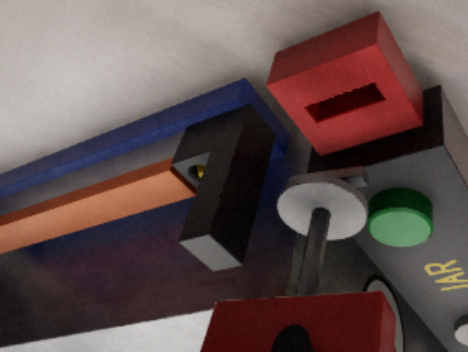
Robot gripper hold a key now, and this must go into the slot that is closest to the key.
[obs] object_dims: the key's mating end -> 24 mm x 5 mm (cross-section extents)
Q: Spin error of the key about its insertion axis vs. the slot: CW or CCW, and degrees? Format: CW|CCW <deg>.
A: CW 9
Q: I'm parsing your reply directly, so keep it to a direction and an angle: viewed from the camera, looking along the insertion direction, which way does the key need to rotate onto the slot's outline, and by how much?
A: counterclockwise 9°
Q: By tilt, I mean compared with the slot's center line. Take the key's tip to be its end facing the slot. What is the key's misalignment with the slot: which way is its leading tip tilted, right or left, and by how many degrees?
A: Right, 2 degrees
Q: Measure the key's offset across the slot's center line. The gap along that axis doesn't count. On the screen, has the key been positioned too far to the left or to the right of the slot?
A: It has been positioned too far to the left.
